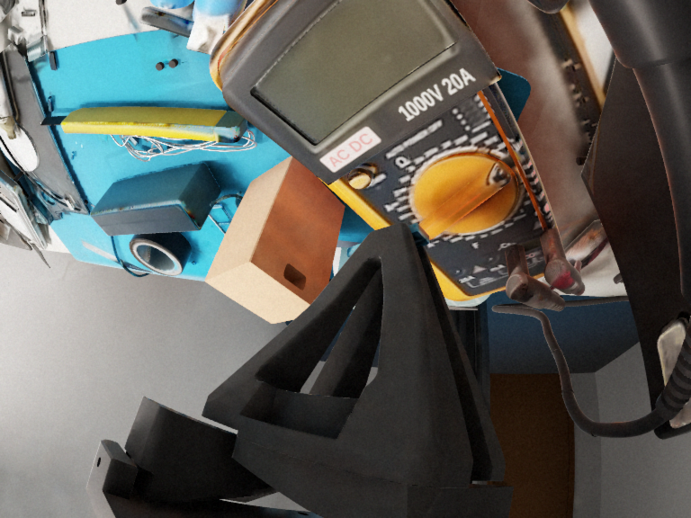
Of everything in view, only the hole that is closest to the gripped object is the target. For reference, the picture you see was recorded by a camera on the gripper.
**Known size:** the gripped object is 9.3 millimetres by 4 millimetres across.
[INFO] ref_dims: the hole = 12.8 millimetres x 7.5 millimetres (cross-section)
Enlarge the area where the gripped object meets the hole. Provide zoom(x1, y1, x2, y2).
zoom(230, 180, 450, 400)
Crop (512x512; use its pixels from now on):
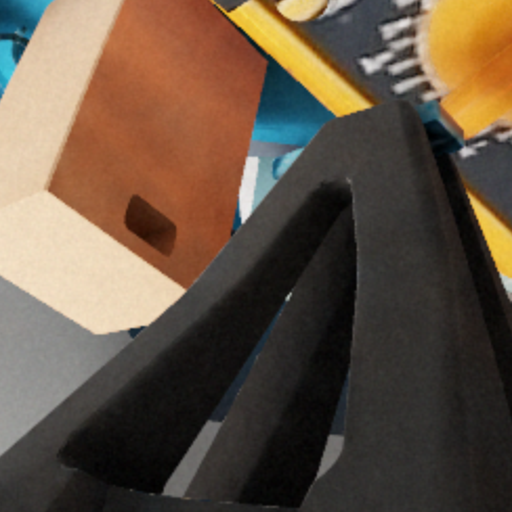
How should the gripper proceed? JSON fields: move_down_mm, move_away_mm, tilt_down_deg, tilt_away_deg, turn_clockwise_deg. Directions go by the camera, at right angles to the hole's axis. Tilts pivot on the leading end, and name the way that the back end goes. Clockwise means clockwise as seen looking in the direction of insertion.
{"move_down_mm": 0.3, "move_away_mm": 0.5, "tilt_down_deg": 1, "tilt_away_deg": 0, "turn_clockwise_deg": 7}
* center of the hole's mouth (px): (151, 225)
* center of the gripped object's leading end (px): (287, 180)
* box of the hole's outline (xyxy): [124, 194, 176, 256]
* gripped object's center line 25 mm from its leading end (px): (427, 132)
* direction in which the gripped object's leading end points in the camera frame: [-0.78, 0.28, 0.56]
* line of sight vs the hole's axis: 47°
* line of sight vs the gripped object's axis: 58°
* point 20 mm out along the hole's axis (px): (234, 199)
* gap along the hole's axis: 31.4 mm
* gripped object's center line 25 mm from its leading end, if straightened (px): (428, 135)
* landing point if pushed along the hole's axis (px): (149, 225)
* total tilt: 1°
